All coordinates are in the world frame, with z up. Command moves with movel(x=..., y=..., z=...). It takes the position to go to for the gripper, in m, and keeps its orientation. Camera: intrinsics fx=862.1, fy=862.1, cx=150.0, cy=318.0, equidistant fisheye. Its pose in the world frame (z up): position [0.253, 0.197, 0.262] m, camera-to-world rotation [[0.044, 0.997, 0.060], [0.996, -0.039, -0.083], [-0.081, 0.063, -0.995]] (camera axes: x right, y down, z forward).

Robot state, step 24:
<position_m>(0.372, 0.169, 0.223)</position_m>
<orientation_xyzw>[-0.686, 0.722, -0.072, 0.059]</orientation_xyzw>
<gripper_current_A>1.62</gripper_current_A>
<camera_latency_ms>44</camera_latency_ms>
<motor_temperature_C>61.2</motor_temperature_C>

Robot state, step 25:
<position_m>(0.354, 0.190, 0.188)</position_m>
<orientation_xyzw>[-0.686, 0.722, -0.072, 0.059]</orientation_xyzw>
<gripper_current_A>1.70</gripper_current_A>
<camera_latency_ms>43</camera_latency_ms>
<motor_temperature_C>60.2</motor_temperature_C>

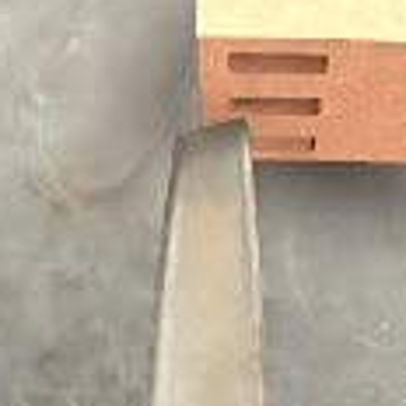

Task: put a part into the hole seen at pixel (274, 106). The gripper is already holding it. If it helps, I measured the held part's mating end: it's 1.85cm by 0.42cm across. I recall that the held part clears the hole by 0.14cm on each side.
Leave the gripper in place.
movel(x=0.354, y=0.190, z=0.188)
